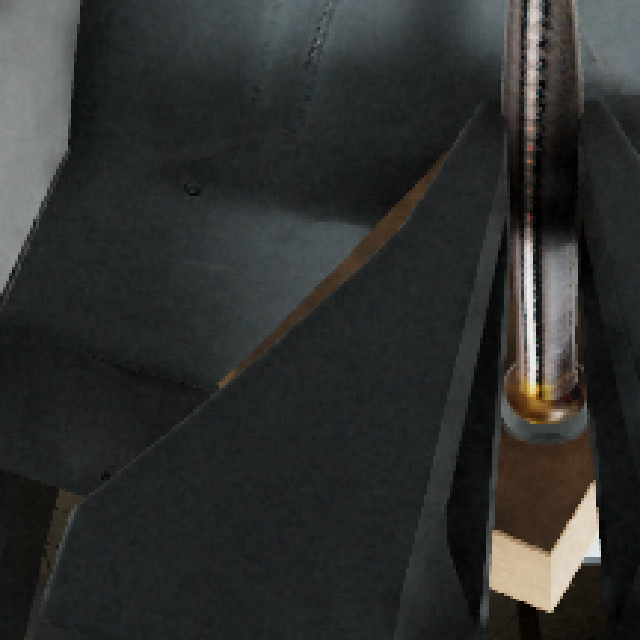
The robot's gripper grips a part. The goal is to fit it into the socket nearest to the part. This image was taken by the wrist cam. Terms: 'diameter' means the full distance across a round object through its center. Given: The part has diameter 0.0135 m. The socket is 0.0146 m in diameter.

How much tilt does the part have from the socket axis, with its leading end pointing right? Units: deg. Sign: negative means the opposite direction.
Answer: 0
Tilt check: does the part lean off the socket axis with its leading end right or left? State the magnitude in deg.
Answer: 0°
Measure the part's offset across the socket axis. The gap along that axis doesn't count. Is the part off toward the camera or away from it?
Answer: away
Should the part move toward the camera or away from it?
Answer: toward
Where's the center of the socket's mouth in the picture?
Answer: (545, 405)
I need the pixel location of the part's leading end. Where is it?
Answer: (546, 395)
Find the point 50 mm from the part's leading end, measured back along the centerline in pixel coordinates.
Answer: (543, 187)
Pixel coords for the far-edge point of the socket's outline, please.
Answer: (545, 370)
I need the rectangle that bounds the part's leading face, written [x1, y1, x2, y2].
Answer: [504, 363, 588, 428]
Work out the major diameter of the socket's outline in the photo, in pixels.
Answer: 91 px
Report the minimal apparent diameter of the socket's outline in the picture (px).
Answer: 71 px
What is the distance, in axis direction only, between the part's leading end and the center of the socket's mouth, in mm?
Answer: 1.0 mm
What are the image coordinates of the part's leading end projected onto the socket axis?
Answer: (545, 402)
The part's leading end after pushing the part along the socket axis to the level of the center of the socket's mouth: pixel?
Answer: (546, 398)
